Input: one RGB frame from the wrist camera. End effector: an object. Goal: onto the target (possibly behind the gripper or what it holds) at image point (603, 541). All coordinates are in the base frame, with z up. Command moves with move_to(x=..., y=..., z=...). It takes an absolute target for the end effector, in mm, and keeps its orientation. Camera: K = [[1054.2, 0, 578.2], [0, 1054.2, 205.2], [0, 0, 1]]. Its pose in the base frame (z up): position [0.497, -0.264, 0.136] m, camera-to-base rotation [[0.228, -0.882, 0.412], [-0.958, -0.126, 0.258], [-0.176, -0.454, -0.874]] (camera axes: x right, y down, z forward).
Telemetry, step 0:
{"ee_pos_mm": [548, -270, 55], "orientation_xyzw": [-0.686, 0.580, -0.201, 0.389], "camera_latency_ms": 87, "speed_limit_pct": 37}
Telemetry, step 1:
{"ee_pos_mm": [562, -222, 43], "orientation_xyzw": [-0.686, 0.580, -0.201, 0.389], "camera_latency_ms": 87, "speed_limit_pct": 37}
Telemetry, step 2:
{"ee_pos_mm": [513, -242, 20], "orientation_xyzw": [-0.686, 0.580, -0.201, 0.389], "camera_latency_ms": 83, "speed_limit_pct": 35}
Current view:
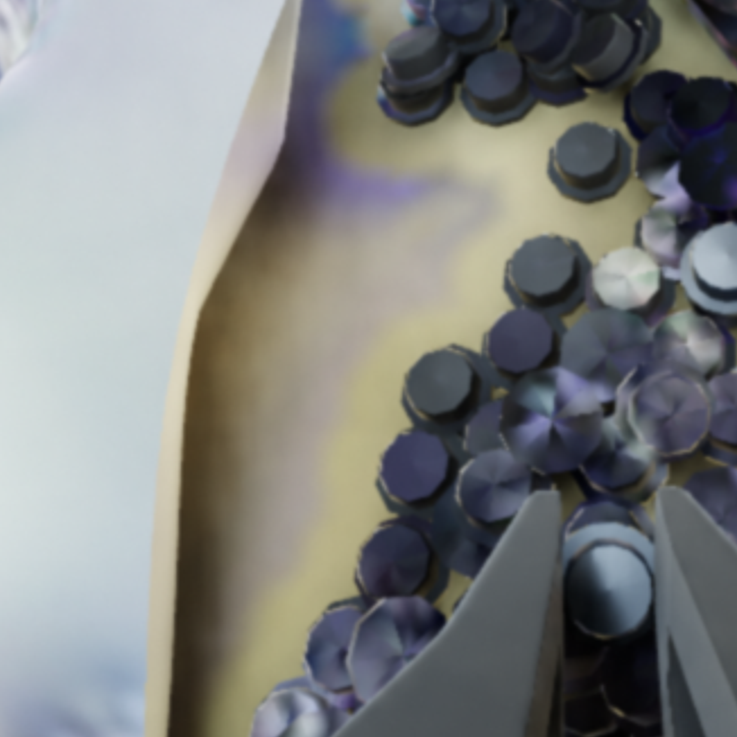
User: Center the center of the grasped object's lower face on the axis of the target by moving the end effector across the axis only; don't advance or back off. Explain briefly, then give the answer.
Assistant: Now at [513, -242, 20]
Move by [5, 3, 0]
x: 513 + 5 = 518
y: -242 + 3 = -239
z: 20 + 0 = 20
=> move_to(x=518, y=-239, z=20)
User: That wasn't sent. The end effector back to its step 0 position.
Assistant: move_to(x=548, y=-270, z=55)
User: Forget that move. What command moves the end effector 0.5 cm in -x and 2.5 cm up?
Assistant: move_to(x=508, y=-242, z=45)
